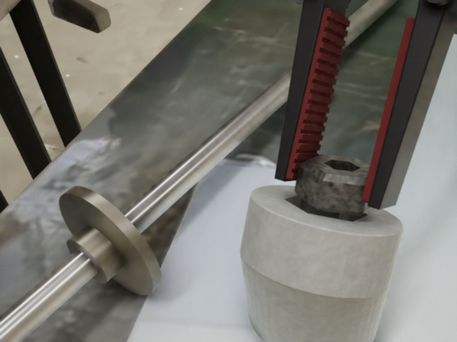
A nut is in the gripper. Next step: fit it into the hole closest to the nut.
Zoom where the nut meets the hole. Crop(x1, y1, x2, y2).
crop(240, 110, 420, 290)
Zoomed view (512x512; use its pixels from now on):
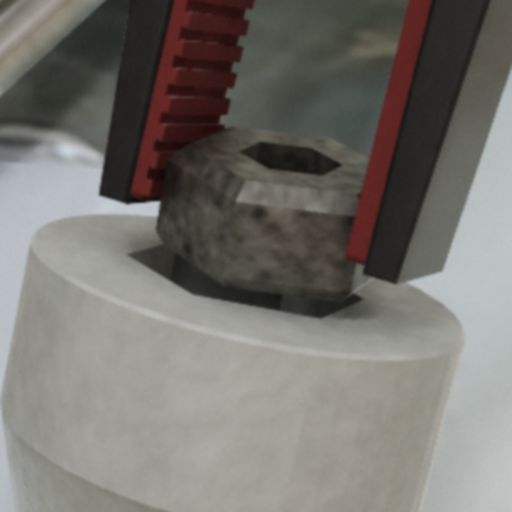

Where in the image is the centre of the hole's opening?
x=245, y=276

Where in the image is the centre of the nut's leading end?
x=272, y=258

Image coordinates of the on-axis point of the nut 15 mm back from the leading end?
x=290, y=161

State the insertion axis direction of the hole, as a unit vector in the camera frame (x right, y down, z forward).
[-0.17, 0.96, 0.21]

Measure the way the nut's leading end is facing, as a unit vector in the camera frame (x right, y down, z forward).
[-0.11, 0.94, 0.32]

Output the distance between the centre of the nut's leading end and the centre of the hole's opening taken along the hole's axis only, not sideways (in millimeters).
4 mm

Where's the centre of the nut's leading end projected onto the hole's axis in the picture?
x=250, y=251

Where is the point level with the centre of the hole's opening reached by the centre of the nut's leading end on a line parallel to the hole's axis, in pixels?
x=266, y=284

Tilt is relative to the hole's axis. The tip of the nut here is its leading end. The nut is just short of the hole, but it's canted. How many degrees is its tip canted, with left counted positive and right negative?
-2°

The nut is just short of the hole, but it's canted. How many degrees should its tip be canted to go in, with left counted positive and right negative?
+2°

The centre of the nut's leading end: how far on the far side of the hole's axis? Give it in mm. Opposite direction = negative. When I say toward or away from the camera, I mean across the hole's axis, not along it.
-1

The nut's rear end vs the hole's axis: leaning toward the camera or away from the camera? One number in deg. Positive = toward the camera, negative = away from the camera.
7

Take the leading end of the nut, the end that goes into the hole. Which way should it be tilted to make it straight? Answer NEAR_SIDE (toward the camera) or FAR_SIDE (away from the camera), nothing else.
NEAR_SIDE
